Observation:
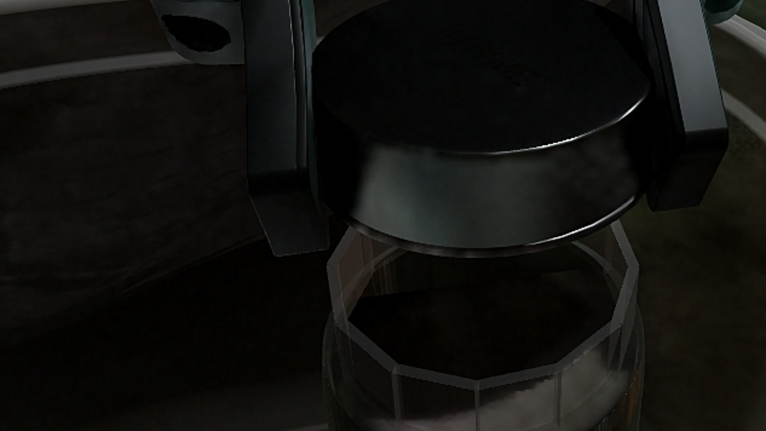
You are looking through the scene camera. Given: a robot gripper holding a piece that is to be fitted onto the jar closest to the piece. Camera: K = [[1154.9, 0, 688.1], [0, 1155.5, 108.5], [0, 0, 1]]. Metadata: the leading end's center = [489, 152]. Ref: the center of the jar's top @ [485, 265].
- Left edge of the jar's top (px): [325, 271]
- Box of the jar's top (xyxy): [328, 164, 638, 387]
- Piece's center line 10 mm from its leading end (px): [486, 86]
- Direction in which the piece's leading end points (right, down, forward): [-0.06, 0.85, 0.52]
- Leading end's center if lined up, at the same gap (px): [485, 239]
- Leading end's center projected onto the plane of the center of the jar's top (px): [489, 176]
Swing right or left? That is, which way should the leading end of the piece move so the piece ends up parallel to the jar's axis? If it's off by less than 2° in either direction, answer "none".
none
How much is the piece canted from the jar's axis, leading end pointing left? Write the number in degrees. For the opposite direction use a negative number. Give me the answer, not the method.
-1
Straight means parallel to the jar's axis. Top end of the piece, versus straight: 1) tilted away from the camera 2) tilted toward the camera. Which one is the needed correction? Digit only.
2
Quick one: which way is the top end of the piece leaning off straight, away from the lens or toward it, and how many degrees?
Away from the lens, 6°
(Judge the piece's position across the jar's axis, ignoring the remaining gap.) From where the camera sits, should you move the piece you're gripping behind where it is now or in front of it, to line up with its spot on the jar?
In front
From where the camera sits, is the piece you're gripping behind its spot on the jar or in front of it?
Behind
